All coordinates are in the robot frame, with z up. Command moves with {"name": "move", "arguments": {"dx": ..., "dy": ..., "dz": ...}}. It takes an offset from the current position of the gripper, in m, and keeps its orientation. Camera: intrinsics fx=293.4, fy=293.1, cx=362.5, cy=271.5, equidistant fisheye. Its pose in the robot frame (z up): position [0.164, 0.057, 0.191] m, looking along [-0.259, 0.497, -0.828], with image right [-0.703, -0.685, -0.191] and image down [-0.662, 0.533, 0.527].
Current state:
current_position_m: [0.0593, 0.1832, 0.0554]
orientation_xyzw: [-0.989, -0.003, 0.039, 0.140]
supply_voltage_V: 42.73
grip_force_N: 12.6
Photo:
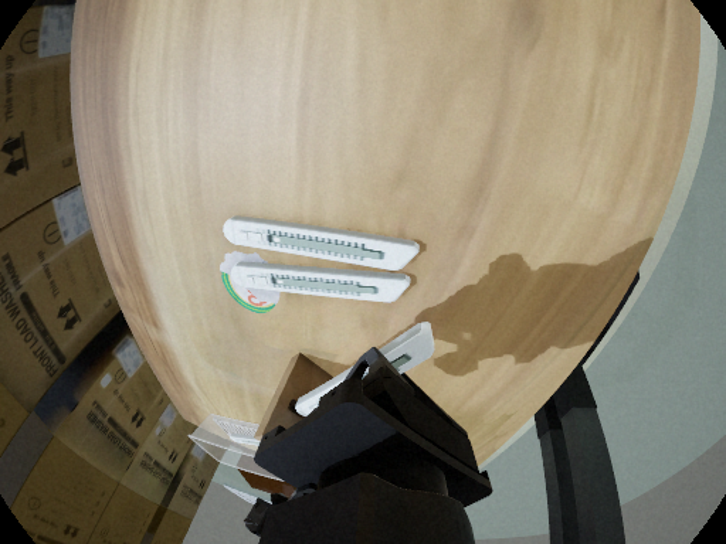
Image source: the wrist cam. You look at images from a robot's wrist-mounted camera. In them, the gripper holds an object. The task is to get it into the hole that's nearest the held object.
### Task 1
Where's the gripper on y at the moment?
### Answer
0.1832 m
